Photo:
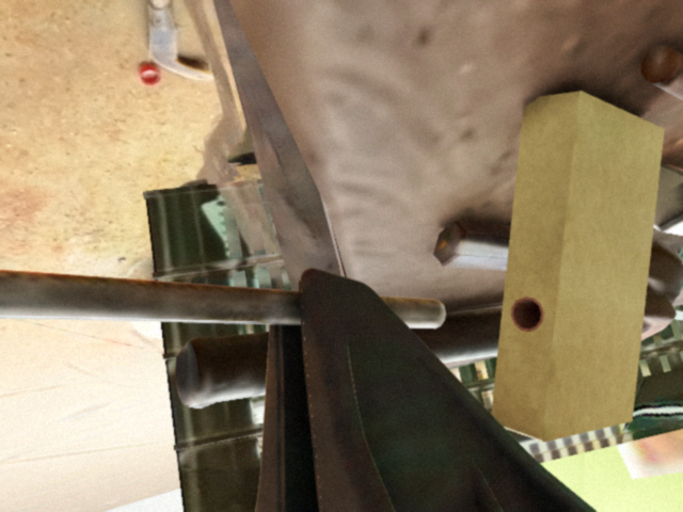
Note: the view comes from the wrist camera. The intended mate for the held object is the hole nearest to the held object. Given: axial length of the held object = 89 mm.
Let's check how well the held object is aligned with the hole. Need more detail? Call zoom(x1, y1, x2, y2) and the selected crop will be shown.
zoom(400, 220, 610, 430)
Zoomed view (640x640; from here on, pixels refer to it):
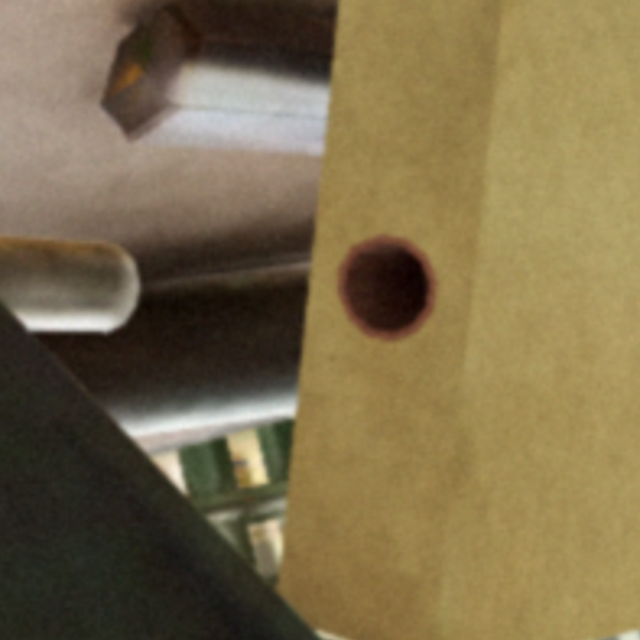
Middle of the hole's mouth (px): [385, 286]
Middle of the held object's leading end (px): [103, 286]
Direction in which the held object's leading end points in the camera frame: [0.78, 0.09, 0.62]
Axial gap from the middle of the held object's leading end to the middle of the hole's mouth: 27.3 mm
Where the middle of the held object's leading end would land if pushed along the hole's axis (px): [363, 287]
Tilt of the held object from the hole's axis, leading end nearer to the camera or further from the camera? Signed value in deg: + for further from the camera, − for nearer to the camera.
-1
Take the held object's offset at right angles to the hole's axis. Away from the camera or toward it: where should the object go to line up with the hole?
Toward it
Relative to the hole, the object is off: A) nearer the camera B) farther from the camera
B
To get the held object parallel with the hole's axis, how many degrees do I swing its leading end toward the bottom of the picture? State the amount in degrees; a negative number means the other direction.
-2
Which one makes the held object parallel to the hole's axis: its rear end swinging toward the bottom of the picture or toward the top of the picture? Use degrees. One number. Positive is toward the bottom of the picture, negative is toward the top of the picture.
2
